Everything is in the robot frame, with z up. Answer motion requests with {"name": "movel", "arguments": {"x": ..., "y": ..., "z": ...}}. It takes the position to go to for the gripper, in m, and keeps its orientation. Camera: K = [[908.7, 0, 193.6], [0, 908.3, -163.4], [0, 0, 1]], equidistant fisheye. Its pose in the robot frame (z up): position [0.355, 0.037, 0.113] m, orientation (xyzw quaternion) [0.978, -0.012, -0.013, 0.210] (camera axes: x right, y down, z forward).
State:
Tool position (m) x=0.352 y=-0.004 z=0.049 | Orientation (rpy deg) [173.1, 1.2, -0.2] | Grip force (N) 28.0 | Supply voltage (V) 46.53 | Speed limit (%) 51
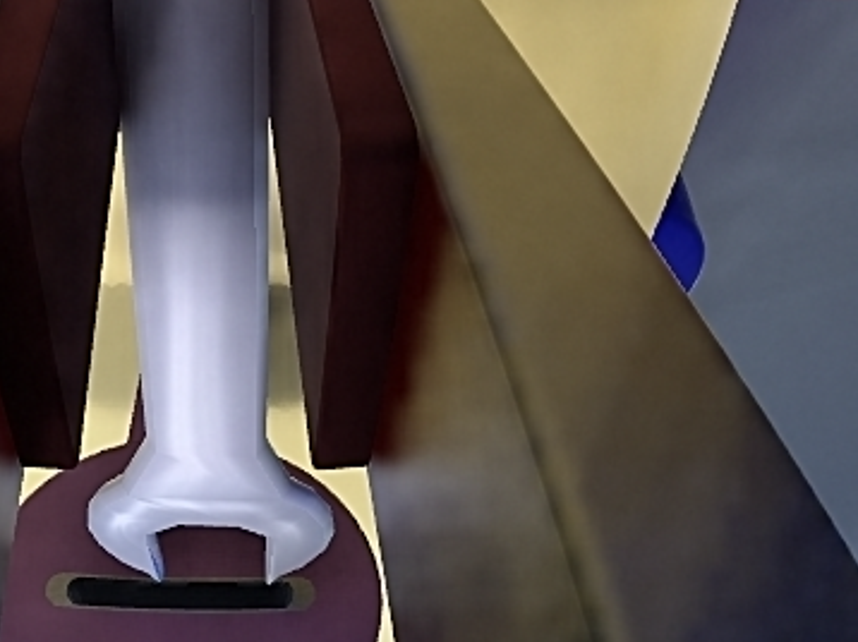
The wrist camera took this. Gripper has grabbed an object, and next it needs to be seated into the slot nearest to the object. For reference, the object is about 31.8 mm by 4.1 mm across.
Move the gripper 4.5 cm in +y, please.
{"name": "movel", "arguments": {"x": 0.352, "y": 0.041, "z": 0.049}}
